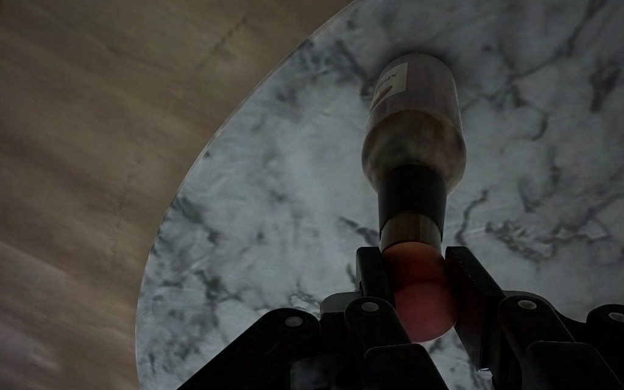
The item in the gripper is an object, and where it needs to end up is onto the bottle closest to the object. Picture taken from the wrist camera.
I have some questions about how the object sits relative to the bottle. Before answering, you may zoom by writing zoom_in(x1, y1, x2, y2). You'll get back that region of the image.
zoom_in(360, 200, 490, 330)
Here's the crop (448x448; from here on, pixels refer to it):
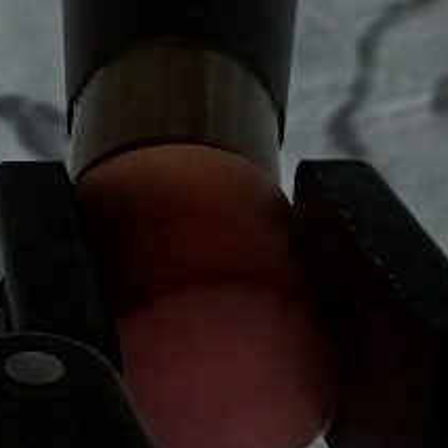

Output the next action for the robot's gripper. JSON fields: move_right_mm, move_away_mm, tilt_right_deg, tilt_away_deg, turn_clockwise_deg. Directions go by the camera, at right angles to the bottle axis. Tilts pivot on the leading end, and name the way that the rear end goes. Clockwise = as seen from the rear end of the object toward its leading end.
{"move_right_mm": 0.4, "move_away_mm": 0.1, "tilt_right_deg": -10, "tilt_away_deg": 2, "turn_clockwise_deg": 0}
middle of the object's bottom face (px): (166, 252)
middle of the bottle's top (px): (171, 225)
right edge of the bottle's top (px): (284, 231)
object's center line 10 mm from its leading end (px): (184, 319)
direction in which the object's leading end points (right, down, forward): [0.01, -0.47, 0.88]
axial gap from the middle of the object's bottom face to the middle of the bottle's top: 4 mm
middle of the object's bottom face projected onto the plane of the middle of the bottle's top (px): (167, 224)
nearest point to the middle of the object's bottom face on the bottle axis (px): (170, 253)
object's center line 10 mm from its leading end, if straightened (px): (164, 322)
